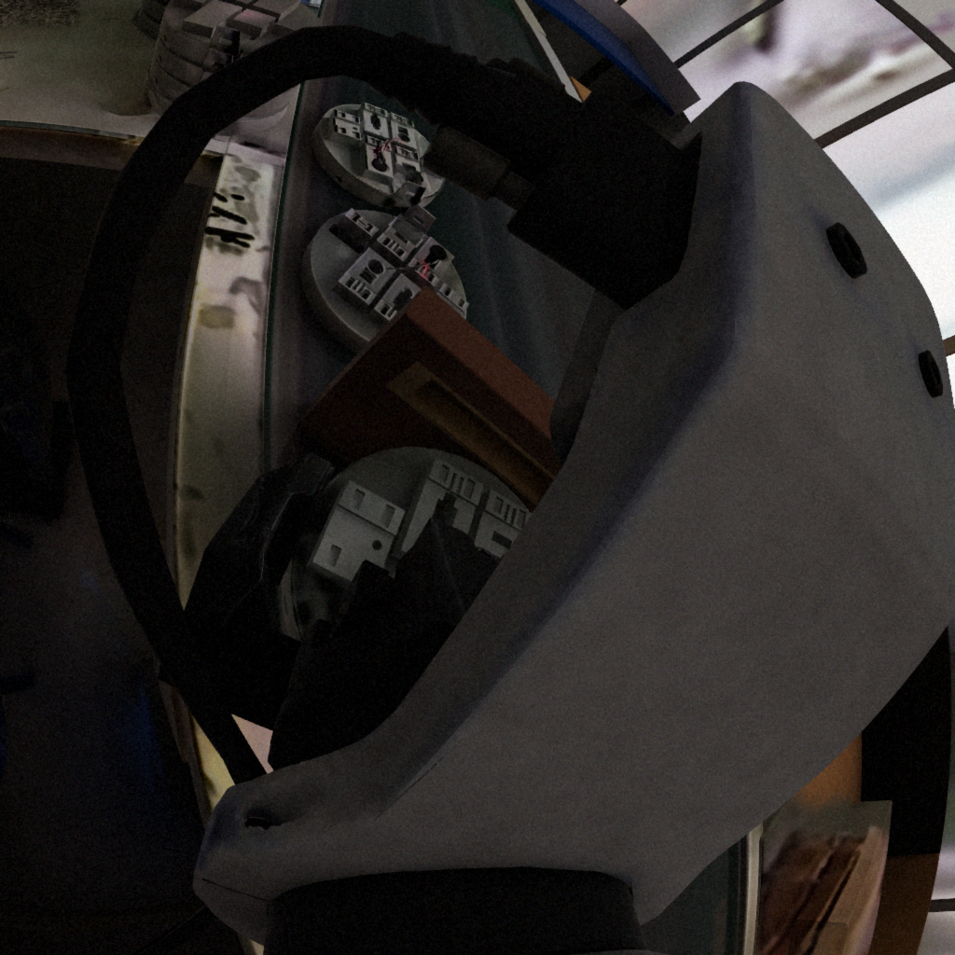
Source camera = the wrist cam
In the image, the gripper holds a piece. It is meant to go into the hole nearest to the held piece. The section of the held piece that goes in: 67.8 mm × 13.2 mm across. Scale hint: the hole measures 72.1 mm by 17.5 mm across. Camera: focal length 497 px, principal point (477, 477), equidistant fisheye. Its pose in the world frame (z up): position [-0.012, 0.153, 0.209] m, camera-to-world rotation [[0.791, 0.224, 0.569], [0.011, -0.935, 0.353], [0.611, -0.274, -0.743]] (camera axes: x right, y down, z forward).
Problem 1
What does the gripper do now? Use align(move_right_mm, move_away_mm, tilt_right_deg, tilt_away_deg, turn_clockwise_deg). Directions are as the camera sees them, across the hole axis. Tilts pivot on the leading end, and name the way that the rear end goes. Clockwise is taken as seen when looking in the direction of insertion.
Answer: align(2.1, -14.8, -4, 2, 7)
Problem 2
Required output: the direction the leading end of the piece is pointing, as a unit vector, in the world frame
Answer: [0.34, 0.94, -0.06]
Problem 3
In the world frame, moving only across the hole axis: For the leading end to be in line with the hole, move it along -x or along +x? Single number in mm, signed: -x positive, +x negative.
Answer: +4.7
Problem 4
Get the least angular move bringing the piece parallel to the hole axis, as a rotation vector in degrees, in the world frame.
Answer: [3, -1, -2]
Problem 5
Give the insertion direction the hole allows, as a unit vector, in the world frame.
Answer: [0.38, 0.93, 0.00]
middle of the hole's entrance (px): (490, 446)
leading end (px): (474, 473)
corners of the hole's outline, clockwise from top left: (405, 397), (431, 377), (568, 492), (537, 503)
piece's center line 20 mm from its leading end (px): (461, 514)
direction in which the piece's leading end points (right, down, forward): [0.24, -0.79, 0.57]
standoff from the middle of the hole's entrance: 4.2 mm
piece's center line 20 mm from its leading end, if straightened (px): (457, 514)
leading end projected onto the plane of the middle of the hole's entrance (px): (477, 464)
